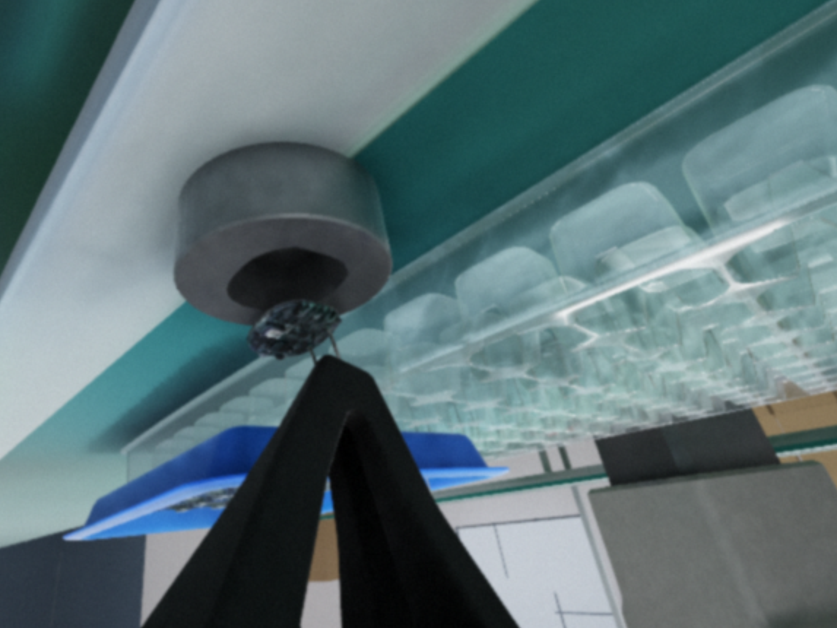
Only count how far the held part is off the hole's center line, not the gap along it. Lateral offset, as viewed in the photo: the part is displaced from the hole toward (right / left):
Right

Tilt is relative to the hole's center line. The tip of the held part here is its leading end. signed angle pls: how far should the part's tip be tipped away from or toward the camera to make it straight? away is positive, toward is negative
-8°

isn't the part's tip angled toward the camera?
no

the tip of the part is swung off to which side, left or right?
left

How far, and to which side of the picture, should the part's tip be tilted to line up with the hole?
5° to the right

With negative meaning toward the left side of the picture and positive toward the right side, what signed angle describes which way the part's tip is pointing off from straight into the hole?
-5°

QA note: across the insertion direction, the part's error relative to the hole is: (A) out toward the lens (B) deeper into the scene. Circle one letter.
B

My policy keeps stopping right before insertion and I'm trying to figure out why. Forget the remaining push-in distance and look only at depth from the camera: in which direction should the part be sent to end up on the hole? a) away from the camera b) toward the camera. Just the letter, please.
b
